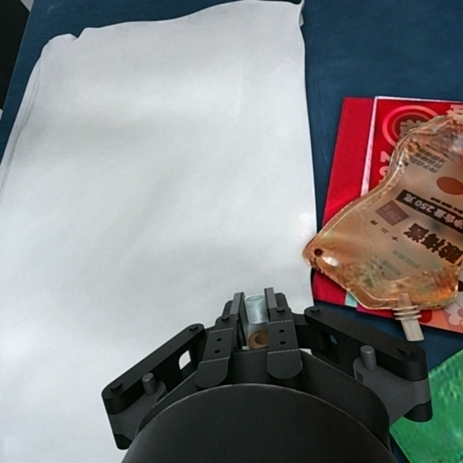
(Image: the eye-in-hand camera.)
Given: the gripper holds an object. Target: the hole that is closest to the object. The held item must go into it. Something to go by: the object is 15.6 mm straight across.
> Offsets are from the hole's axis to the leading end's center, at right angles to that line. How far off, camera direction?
5 mm too far from the camera.
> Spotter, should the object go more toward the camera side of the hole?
Yes
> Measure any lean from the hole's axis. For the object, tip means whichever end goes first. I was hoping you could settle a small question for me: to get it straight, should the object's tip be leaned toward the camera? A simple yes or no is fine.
No
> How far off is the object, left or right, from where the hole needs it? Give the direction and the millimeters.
2 mm left
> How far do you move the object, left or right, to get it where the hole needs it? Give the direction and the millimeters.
2 mm right
